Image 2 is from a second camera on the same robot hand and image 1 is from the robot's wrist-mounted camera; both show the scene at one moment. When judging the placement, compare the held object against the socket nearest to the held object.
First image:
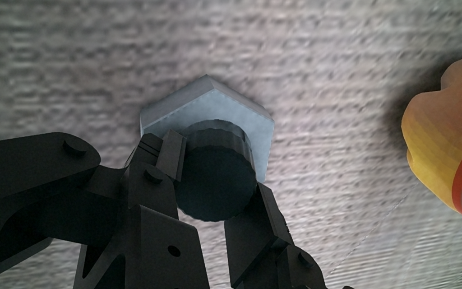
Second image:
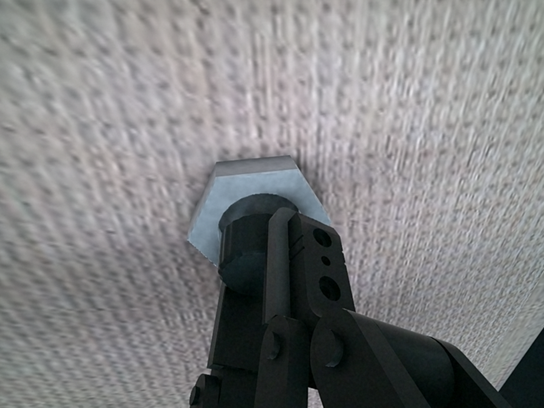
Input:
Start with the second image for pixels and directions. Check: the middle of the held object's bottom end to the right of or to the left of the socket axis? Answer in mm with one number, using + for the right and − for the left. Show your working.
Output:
Leading end at (262, 241), socket at (261, 231)
Gap along the axis ≈ 6.3 mm
Pushed straight in, it lands at (260, 231)
Its miss has a component of 1.3 px to the left
Scale that way ≈ 2.5 px/mm
Offset = 1.3 / 2.5 = 0.5 mm
Answer: -0.5
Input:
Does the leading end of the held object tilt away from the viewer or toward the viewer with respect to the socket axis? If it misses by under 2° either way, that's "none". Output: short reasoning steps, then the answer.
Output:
If it were straight, the held object would be seen about 39° from end-on
It's seen about 52° from end-on
Its tail end leans 52 - 39 = 13° away from the viewer, so its leading end points toward the viewer
Answer: toward
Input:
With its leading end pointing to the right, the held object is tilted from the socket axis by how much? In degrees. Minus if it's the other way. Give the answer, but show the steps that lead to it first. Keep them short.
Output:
Leading end at (262, 241)
10 mm back along its center line: (262, 263)
If it were straight, that would be at (265, 259)
The difference has a component of 3.8 px to the left
At about 2.83 px/mm, that's 3.8 / 2.83 = 1.3 mm
Its tail end leans asin(1.3 / 10) = 7° that way, so its leading end points to the right
Answer: 7
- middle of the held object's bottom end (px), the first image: (212, 166)
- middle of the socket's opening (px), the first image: (209, 158)
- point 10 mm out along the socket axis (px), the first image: (215, 173)
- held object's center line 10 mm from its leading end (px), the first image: (212, 180)
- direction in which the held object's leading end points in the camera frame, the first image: [-0.04, -0.42, 0.91]
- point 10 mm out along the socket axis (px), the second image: (264, 247)
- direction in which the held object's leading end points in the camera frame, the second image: [-0.04, -0.70, 0.71]
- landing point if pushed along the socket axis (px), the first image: (209, 157)
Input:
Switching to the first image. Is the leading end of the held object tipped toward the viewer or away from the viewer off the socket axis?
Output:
away
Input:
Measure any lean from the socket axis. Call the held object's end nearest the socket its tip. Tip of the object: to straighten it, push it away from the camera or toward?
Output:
Toward
